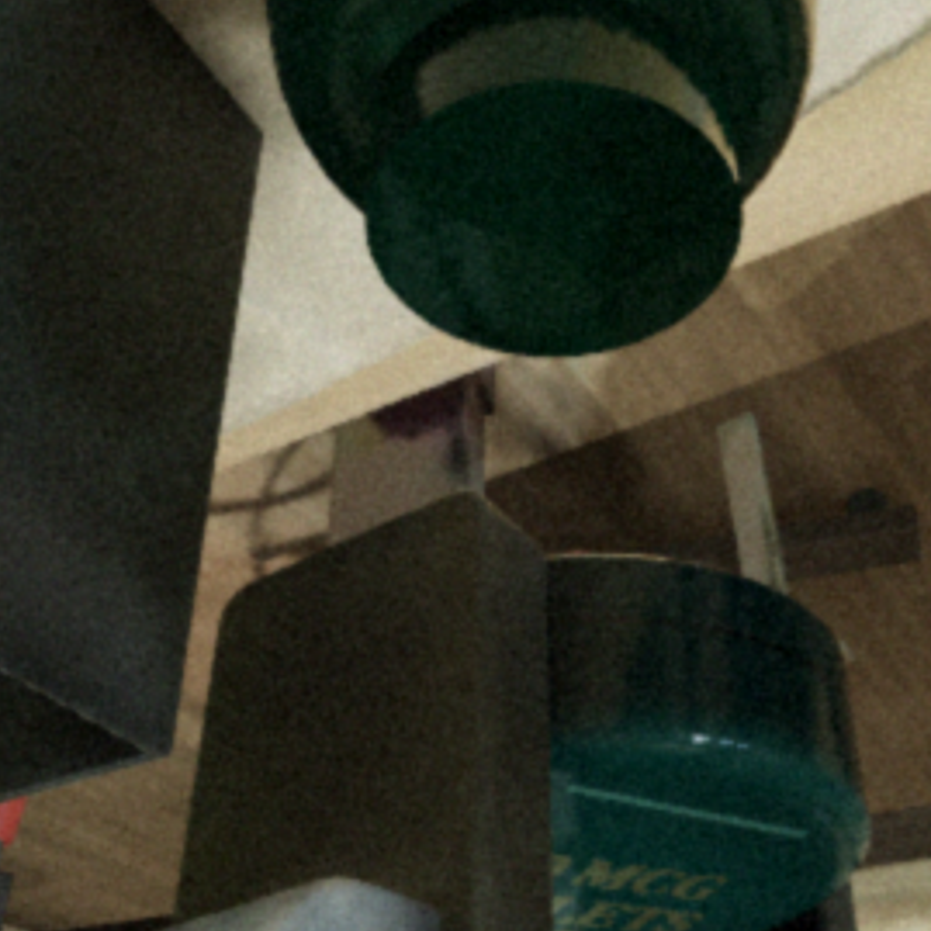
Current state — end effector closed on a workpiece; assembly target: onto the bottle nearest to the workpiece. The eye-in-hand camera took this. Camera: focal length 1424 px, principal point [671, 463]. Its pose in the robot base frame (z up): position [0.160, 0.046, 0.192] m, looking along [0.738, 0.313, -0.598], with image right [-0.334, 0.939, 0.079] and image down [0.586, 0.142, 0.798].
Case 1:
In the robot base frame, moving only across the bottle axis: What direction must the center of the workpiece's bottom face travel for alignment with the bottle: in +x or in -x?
-x

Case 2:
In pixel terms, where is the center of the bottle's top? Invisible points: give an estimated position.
[555, 233]

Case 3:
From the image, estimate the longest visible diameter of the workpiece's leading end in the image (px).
537 px

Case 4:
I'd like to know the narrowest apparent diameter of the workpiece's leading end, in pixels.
258 px

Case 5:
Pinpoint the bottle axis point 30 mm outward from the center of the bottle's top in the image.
[568, 541]

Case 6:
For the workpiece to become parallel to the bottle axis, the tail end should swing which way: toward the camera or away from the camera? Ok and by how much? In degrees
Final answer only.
Away, 1°

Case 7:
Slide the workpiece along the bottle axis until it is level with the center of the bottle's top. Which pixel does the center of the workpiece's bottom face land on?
[565, 355]

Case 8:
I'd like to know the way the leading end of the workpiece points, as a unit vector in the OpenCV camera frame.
[-0.08, -0.79, 0.61]

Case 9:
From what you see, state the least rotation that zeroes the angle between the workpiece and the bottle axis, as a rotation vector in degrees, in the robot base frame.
[0, 1, 0]

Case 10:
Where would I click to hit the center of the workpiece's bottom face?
[581, 698]

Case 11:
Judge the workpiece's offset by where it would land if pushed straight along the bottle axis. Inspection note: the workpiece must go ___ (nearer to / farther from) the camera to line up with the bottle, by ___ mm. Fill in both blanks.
Nearer to, 15 mm

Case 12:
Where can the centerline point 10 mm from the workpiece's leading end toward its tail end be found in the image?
[586, 824]

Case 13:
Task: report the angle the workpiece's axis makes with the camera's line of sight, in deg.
62°

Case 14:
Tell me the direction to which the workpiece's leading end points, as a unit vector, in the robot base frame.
[0.01, 0.00, -1.00]
